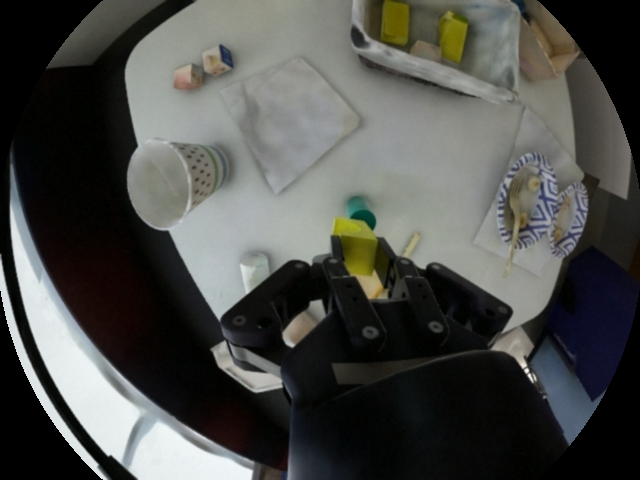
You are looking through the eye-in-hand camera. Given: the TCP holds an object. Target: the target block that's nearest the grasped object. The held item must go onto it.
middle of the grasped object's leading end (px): (347, 232)
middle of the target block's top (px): (362, 223)
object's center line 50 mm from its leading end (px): (354, 251)
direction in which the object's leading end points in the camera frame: [-0.01, -0.32, 0.95]
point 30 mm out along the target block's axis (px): (366, 234)
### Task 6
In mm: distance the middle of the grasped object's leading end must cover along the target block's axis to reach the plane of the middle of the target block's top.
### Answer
Can't tell exactly from this far: roughly 4 to 28 mm. A closer look would settle it.
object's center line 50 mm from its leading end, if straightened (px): (350, 258)
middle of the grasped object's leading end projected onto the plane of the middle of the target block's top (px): (346, 228)
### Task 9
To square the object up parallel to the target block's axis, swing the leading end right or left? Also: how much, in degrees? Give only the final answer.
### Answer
right, 5°
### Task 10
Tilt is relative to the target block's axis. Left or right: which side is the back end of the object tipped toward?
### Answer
Right
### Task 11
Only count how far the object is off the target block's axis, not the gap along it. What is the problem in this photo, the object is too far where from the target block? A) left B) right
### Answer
A
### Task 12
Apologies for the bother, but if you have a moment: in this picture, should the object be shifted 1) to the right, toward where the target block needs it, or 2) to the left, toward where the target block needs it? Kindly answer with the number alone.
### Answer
1
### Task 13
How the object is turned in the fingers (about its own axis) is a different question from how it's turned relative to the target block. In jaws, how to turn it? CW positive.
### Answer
-6°
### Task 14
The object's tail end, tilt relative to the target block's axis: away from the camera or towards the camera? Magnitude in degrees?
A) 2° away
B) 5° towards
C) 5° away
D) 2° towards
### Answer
B
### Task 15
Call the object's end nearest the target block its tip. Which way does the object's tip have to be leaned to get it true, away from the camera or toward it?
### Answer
Toward
